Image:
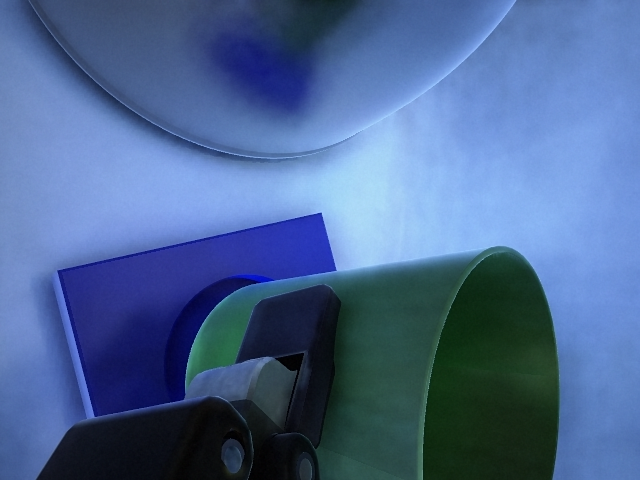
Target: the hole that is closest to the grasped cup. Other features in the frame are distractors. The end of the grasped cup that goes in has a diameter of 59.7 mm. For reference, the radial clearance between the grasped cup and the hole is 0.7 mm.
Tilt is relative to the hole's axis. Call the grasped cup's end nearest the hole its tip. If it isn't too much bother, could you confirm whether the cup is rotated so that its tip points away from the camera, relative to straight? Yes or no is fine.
No
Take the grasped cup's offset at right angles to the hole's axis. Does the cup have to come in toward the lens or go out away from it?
out
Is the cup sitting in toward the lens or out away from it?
in
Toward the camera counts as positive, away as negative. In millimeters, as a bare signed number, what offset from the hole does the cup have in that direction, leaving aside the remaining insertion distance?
4.5
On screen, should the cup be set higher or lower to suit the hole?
higher
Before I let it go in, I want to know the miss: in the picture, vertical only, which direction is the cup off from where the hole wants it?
Down
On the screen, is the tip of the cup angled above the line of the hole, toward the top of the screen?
Yes
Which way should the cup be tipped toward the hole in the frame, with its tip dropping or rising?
dropping
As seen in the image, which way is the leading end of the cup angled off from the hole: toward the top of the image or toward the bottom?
top
